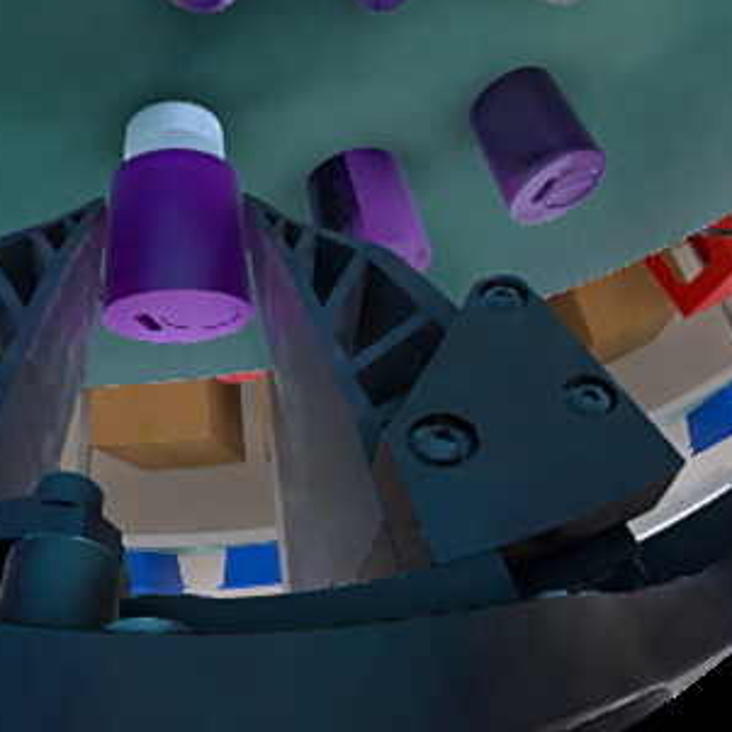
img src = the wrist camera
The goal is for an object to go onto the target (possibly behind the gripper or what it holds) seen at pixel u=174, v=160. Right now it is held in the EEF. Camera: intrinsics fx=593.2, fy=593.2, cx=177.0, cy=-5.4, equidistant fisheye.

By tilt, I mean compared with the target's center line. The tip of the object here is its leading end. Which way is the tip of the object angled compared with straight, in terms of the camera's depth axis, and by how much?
Toward the camera, 3.9°
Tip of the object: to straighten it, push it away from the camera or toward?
Away
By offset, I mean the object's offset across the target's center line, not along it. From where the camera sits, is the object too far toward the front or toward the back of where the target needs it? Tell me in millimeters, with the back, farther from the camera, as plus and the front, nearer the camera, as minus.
-5.1 mm
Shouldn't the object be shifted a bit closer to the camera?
No
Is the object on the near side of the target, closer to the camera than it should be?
Yes
